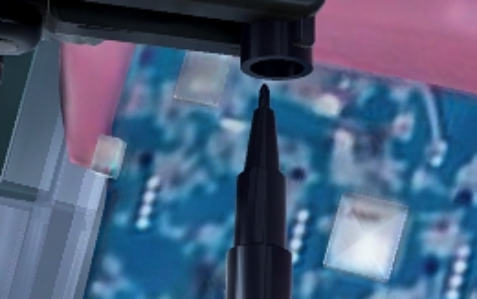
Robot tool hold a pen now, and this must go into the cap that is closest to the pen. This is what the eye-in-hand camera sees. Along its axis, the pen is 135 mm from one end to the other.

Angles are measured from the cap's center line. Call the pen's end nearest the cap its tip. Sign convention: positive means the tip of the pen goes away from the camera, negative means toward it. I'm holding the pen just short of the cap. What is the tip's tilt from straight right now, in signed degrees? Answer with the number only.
6.4

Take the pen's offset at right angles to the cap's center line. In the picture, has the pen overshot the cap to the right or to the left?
It has overshot to the left.

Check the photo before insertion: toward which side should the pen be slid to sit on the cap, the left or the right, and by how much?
The right, 1.7 mm

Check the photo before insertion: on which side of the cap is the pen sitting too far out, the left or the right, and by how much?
The left, 1.7 mm
